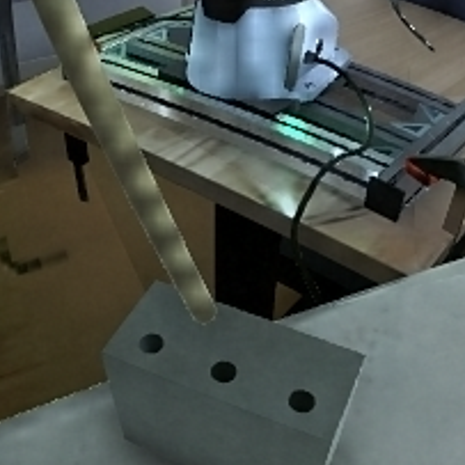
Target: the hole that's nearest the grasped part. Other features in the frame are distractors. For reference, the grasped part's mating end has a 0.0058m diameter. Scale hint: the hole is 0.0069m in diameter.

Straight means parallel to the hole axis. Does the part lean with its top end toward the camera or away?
toward
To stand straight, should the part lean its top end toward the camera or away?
away
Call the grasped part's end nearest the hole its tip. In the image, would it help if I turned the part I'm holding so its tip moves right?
No
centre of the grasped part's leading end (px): x=206, y=316
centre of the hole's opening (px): x=223, y=371
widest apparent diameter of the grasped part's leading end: 25 px
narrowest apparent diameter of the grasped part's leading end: 18 px
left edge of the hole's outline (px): x=210, y=371
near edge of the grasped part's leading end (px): x=206, y=326
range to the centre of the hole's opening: 14.8 cm
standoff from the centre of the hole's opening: 20.3 mm
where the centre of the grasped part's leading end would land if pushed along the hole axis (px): x=207, y=368
